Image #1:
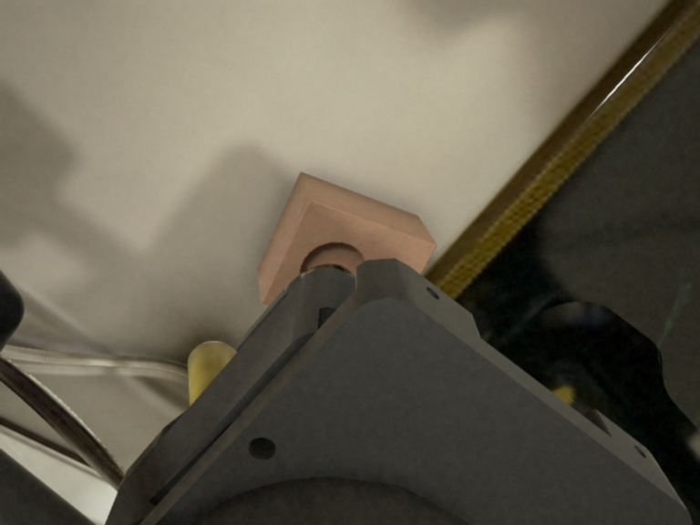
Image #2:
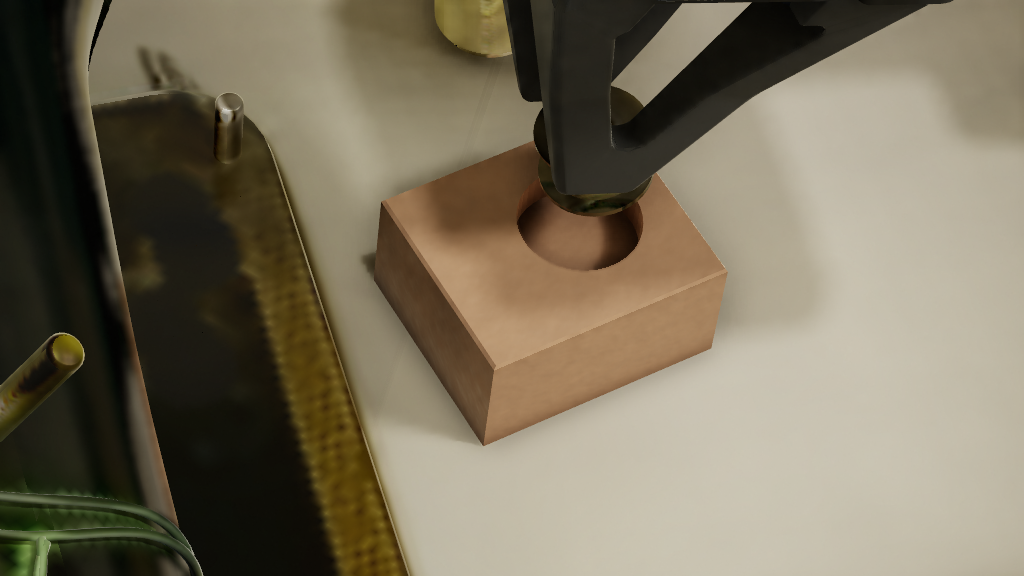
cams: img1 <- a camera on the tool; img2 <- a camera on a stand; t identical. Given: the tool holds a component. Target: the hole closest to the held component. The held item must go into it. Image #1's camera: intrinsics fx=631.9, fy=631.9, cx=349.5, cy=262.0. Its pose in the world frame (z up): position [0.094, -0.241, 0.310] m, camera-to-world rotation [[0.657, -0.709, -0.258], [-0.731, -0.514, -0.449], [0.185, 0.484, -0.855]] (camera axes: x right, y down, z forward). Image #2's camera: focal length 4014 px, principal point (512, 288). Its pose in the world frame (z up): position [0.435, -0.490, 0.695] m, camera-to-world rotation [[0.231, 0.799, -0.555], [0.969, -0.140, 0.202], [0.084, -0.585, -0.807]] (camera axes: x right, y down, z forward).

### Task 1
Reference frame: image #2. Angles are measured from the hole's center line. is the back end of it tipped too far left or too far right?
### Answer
left
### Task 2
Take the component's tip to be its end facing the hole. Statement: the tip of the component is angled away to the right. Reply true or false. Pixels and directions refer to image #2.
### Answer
true
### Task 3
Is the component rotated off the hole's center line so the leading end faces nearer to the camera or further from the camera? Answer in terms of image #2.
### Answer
further
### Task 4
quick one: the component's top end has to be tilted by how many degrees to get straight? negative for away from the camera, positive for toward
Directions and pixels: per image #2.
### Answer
-2°
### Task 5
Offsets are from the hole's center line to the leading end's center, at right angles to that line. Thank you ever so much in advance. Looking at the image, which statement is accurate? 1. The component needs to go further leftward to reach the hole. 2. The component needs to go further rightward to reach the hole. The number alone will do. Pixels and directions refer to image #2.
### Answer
1
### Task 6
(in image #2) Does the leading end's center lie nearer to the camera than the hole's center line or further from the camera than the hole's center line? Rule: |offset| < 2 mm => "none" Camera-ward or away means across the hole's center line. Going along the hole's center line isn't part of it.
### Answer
further
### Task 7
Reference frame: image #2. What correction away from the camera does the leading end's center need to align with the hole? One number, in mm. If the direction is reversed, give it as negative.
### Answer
-4.2
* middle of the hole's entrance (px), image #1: (333, 272)
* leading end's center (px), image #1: (324, 289)
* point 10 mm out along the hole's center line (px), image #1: (338, 287)
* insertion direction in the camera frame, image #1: [-0.19, -0.48, 0.86]
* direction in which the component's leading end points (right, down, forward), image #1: [-0.28, -0.59, 0.76]
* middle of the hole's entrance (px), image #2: (579, 219)
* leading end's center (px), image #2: (596, 170)
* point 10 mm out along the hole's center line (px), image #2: (585, 184)
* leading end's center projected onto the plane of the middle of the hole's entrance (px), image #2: (591, 201)
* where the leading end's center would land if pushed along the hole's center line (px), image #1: (320, 275)
